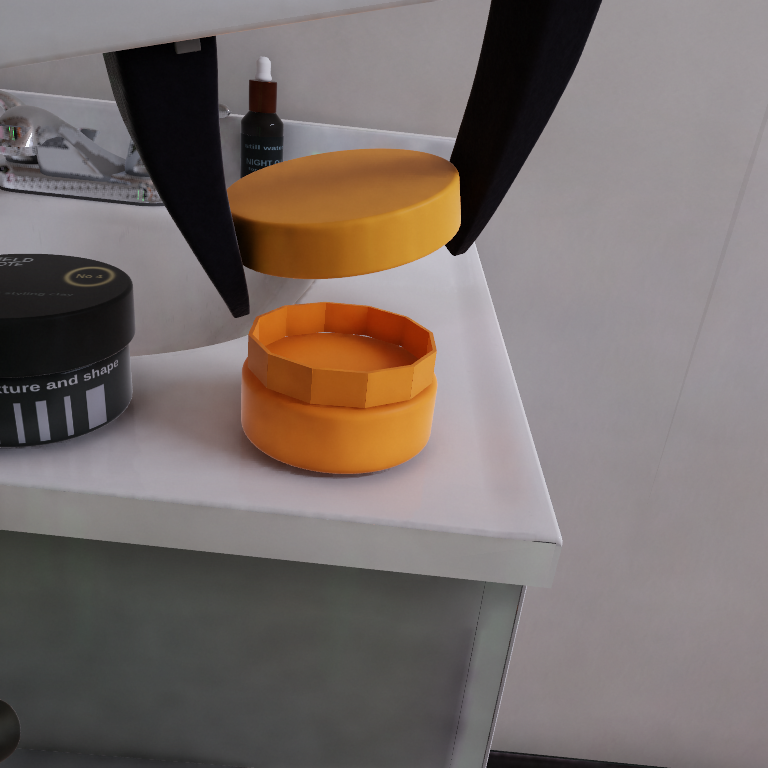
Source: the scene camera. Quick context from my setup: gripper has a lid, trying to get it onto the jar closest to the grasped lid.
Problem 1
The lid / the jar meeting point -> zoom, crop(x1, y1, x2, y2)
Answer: crop(120, 60, 540, 480)
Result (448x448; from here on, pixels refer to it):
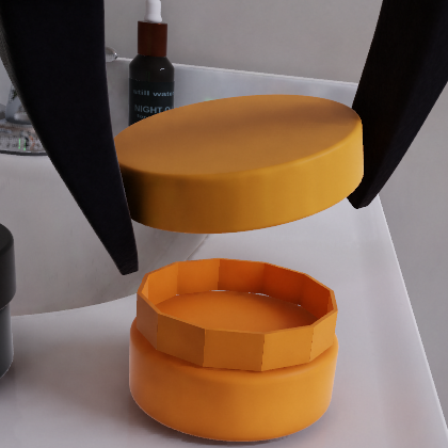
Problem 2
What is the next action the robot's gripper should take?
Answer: Swing the lid's top 11° right and 7° farther from the camera, pivoting on its lower end. Move the lid 2 mm right and 8 mm farther from the camera. Then push it straight on.
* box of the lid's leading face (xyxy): [118, 142, 363, 235]
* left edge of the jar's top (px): x=137, y=282
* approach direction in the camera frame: [-0.10, 0.90, 0.43]
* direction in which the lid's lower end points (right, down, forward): [0.10, 0.83, 0.54]
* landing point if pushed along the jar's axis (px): x=231, y=299
